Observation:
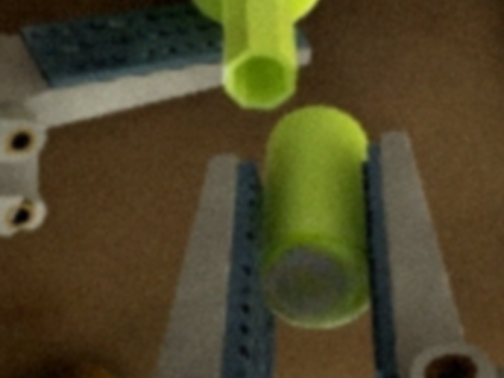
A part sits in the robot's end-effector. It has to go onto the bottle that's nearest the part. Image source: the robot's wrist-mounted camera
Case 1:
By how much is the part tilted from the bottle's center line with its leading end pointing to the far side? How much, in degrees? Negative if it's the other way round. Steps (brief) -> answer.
If it were straight, the part would be seen about 35° from end-on
It's seen about 32° from end-on
Its rear end leans 35 - 32 = 3° to the near side, so its leading end points to the far side
So: 3
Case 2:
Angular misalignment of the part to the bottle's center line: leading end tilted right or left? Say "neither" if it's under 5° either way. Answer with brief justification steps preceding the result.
Leading end at (317, 147)
30 mm back along its center line: (318, 256)
If it were straight, that would be at (330, 264)
The difference has a component of 11.5 px left
At about 6.79 px/mm, that's 11.5 / 6.79 = 1.7 mm
Its rear end leans asin(1.7 / 30) = 3° that way, so its leading end points right
So: neither
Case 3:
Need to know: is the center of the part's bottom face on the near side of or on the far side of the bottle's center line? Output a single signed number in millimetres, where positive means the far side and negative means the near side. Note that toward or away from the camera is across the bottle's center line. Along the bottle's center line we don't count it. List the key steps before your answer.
Leading end at (317, 147), bottle at (260, 79)
Gap along the axis ≈ 14.2 mm
Pushed straight on, it lands at (312, 100)
Its miss has a component of 25.4 px to the far side
Scale that way ≈ 4.87 px/mm
Offset = 25.4 / 4.87 = 5.2 mm
So: 5.2
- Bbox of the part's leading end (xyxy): [267, 104, 368, 189]
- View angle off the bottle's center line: 32°
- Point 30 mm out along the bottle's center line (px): (266, 184)
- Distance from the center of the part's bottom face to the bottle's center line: 10.1 mm
